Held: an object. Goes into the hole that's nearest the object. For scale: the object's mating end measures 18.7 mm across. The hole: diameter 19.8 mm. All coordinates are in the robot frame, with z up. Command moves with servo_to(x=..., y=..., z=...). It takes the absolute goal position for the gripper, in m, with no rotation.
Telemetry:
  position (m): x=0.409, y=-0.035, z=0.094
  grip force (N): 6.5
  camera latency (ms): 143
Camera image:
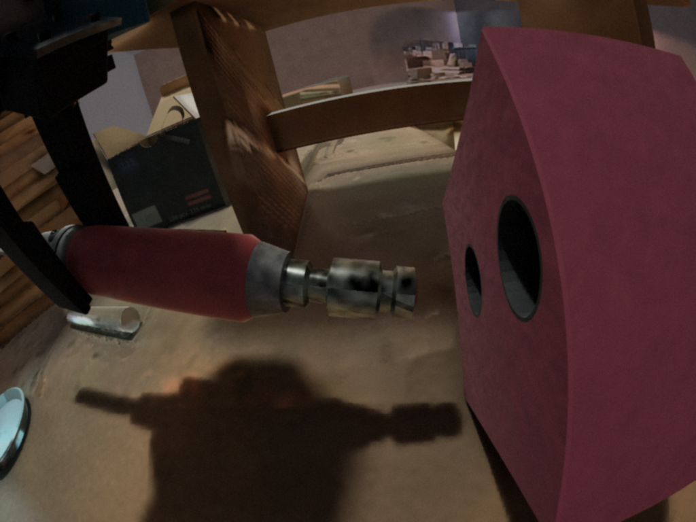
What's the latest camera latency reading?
143 ms
